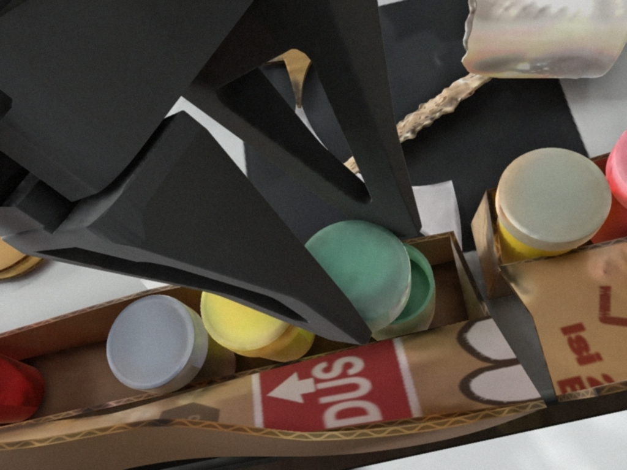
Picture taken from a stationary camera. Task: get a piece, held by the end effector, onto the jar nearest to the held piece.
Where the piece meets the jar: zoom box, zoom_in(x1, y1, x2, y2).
zoom_in(240, 150, 460, 370)
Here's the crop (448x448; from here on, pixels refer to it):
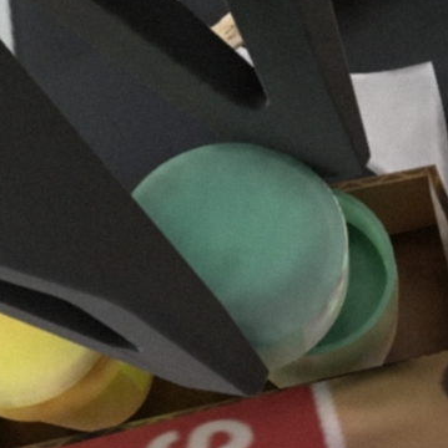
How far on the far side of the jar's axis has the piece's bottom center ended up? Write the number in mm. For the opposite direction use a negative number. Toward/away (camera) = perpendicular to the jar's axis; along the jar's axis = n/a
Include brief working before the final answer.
Bottom at (233, 270), jar at (304, 267)
Gap along the axis ≈ 8.5 mm
Pushed straight on, it lands at (241, 287)
Its miss has a component of 0.2 px toward the camera
Scale that way ≈ 6.79 px/mm
Offset = 0.2 / 6.79 = 0.0 mm
Answer: 0.0
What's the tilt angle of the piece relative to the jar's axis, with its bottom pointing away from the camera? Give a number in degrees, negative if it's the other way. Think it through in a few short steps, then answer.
If it were straight, the piece would be seen about 18° from end-on
It's seen about 26° from end-on
Its rear end leans 26 - 18 = 8° away from the camera, so its bottom points toward the camera
Answer: -8
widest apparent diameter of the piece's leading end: 227 px
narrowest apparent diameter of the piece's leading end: 204 px
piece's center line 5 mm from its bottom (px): (230, 254)
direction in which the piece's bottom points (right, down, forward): [0.16, 0.50, 0.85]
